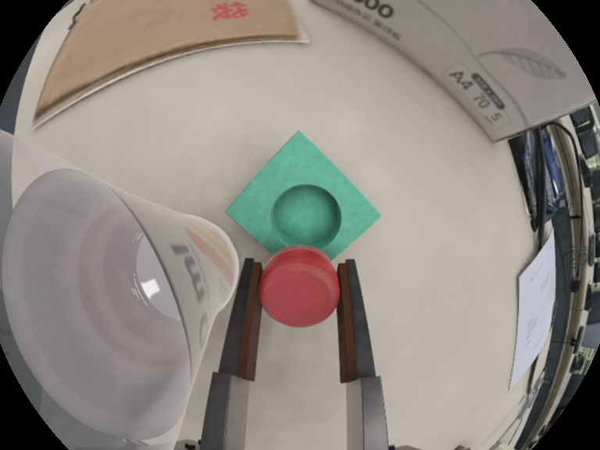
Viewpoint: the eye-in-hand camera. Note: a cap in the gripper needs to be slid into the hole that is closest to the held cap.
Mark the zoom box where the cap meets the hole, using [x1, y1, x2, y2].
[130, 130, 370, 370]
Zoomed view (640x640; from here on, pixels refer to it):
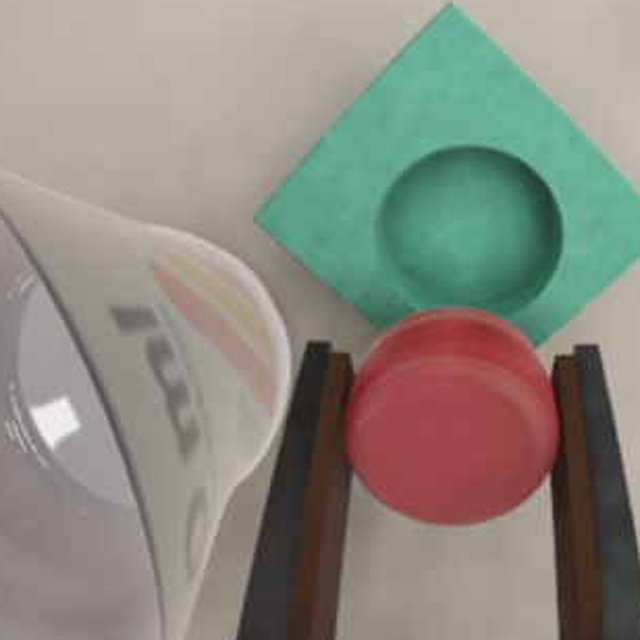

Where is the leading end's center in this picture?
(452, 393)

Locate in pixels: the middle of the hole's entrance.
(468, 239)

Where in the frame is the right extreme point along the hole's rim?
(563, 241)

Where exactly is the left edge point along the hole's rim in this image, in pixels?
(374, 238)

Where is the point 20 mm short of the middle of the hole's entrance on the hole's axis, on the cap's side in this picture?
(469, 284)

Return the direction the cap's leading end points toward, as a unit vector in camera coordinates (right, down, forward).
[0.02, -0.26, 0.97]

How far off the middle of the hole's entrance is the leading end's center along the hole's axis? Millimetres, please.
14.2 mm

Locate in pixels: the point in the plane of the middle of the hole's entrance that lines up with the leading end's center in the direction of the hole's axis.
(454, 352)

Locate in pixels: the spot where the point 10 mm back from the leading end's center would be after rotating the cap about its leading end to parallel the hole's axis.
(451, 428)

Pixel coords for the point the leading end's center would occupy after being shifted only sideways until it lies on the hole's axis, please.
(469, 269)

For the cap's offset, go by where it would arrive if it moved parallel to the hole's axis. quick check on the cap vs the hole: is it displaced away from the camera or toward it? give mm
away from the camera, 22.5 mm

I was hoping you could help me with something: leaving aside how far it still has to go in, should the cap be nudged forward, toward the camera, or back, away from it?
forward

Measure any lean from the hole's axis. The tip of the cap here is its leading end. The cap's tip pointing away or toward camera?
away

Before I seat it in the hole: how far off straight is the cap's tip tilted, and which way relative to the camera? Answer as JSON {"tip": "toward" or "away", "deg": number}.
{"tip": "away", "deg": 4.8}
